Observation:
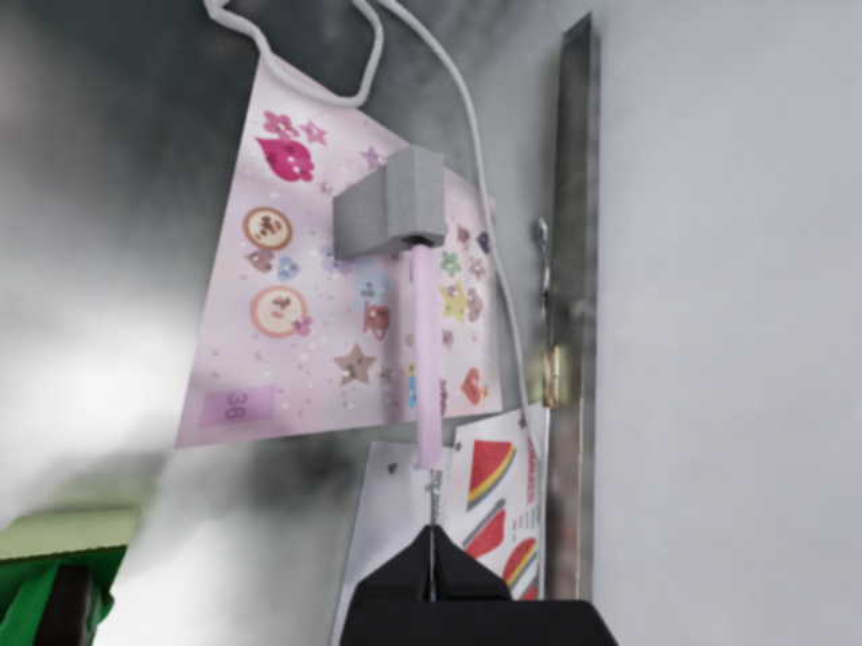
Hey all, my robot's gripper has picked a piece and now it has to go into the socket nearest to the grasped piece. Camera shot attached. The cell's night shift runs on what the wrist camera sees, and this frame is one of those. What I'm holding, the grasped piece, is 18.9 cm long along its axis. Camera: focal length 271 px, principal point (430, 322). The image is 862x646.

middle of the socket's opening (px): (417, 241)
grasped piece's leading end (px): (423, 246)
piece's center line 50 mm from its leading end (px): (425, 346)
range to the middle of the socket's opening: 14.0 cm
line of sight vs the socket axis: 71 deg
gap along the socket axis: 1.7 mm
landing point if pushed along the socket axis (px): (423, 243)

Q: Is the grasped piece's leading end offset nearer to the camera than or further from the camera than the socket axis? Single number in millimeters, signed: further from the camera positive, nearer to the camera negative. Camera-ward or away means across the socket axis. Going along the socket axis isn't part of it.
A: 2.9

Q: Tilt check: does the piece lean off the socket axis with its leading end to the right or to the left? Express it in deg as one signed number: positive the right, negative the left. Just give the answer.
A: 1
